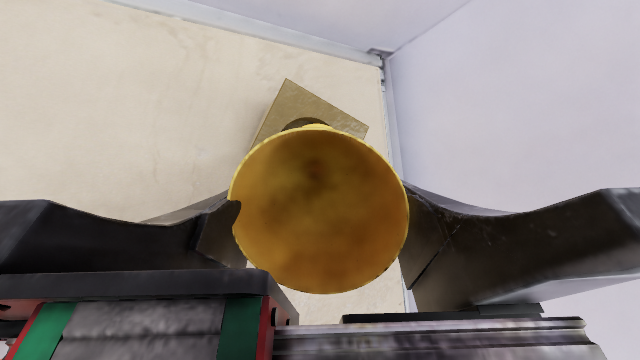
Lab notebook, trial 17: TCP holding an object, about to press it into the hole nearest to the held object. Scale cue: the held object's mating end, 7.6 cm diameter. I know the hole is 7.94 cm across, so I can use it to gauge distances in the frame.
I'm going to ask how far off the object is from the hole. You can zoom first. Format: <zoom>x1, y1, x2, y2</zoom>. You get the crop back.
<zoom>240, 20, 550, 330</zoom>
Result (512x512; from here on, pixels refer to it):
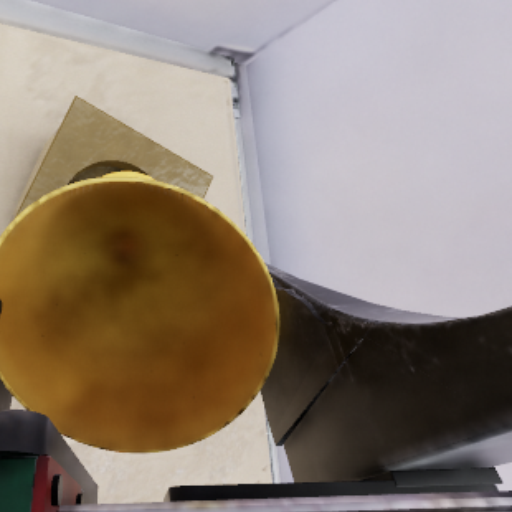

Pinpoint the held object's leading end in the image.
[125, 227]

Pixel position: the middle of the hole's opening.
[114, 216]

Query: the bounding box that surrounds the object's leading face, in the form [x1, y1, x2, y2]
[70, 171, 180, 280]

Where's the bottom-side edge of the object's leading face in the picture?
[125, 280]

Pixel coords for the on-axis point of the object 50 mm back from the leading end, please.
[127, 242]

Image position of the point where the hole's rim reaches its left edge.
[57, 216]

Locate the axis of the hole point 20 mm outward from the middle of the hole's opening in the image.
[119, 215]

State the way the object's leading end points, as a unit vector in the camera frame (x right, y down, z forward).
[-0.03, -0.26, 0.97]

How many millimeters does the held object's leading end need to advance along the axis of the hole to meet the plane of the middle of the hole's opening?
Unclear when looking along the axis: about 3 to 32 mm. A side view would settle it.

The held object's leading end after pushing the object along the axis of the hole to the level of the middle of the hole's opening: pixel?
[122, 228]

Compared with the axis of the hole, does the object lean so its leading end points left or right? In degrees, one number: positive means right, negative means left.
11

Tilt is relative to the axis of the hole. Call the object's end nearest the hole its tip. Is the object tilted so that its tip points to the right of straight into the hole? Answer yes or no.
yes

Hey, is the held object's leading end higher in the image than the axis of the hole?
No

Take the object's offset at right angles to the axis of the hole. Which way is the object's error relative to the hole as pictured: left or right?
Right

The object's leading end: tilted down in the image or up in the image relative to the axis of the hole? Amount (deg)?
Up, 11°
